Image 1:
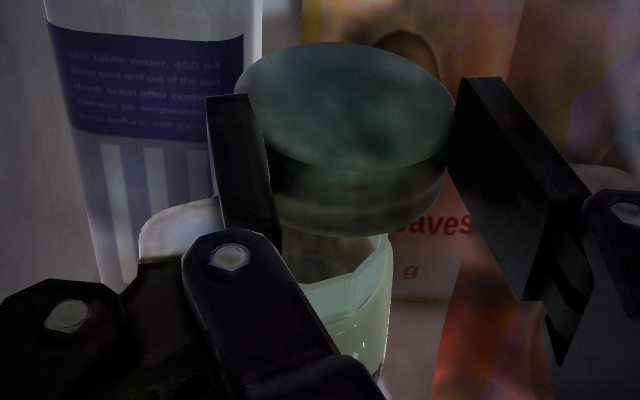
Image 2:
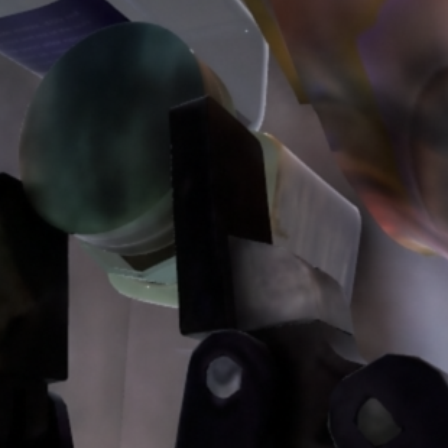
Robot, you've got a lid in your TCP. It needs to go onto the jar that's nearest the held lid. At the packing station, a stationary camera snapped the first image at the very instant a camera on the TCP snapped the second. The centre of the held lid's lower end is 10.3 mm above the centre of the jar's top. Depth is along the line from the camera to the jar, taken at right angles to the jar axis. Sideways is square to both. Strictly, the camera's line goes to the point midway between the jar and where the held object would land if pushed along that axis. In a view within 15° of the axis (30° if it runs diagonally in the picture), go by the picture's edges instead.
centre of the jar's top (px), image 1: (298, 216)
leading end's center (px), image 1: (336, 162)
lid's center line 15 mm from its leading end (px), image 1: (345, 100)
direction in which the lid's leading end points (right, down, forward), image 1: [-0.09, 0.75, 0.65]
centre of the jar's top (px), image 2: (139, 193)
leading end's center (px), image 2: (142, 151)
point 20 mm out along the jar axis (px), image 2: (85, 170)
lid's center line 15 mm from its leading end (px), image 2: (102, 124)
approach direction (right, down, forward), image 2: [0.51, 0.25, 0.82]
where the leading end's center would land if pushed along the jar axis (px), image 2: (167, 164)
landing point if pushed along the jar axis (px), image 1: (332, 197)
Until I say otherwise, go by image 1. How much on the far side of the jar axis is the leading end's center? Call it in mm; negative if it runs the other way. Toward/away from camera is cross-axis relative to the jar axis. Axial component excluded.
7
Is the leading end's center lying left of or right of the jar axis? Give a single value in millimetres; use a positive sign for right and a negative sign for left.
7
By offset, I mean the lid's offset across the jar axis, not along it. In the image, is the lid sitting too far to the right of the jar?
Yes
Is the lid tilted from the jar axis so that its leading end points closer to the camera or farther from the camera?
closer
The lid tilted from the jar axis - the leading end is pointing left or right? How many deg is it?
left, 1°
